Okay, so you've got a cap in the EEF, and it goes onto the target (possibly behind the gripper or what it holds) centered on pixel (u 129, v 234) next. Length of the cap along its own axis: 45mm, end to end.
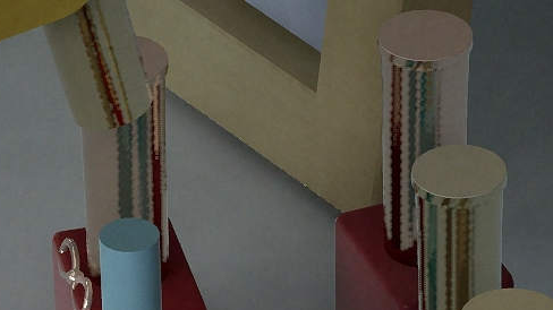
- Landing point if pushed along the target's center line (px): (118, 254)
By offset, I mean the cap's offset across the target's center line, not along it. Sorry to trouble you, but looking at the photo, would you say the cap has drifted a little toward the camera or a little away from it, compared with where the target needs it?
toward
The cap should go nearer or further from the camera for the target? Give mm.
Further, 5 mm.
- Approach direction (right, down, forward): [0.04, 0.81, 0.59]
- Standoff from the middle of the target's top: 27 mm
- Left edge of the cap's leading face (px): (71, 114)
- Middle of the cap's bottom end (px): (112, 105)
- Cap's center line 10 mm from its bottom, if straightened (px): (109, 47)
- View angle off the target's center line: 55°
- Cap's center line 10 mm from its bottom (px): (95, 50)
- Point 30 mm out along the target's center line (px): (122, 69)
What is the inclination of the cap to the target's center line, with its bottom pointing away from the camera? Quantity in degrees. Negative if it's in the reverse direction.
1
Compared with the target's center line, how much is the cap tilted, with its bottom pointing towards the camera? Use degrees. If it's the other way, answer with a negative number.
-1
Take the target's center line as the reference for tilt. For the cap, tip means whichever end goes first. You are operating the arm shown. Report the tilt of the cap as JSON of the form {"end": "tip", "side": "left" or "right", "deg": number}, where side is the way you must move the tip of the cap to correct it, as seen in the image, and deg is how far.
{"end": "tip", "side": "left", "deg": 13}
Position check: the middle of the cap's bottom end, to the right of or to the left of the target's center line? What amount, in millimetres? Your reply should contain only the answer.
2 mm left
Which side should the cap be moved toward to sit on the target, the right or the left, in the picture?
right
